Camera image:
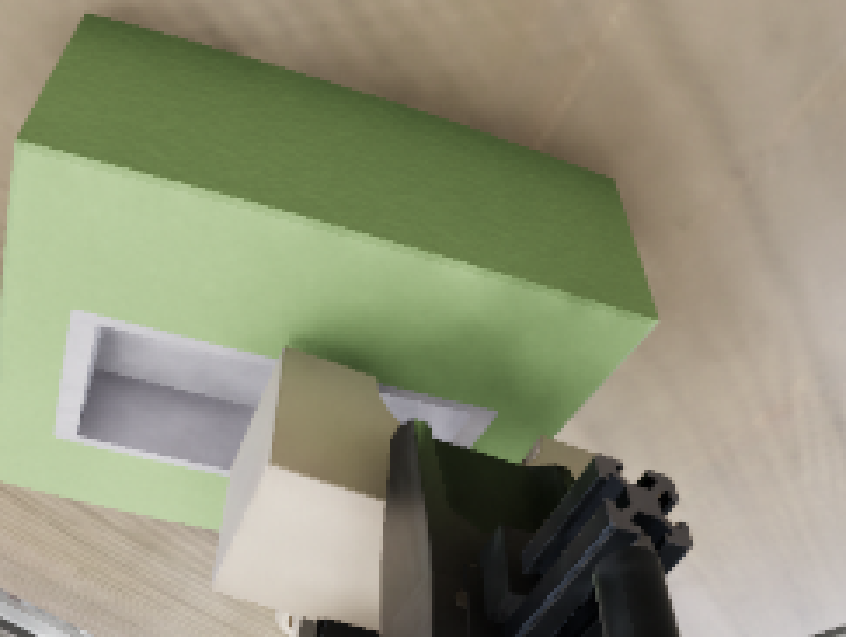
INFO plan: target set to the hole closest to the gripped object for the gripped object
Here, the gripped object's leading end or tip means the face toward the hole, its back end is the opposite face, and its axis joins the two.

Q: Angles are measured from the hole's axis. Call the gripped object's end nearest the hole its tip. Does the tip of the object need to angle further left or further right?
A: Further left
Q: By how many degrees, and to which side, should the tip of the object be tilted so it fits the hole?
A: 1.9° to the left
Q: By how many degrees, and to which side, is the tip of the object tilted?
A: 1.9° to the right
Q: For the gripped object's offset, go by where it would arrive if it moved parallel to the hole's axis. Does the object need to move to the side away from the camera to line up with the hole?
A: Yes
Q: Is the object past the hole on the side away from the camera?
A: No
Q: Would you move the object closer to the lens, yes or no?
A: No
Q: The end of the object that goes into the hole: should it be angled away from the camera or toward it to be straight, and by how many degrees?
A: Toward the camera, 15.2°
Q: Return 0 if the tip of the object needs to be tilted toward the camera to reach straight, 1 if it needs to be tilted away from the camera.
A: 0
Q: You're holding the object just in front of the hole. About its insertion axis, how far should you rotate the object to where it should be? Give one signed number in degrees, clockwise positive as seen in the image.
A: -1.6°
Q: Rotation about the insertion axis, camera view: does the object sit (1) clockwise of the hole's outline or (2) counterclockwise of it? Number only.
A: 1
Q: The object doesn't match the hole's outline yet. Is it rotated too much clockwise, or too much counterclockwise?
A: It's rotated too much clockwise.
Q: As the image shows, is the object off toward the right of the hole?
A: Yes
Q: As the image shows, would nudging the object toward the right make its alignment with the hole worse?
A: Yes
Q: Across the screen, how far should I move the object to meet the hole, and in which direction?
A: 29 mm to the left
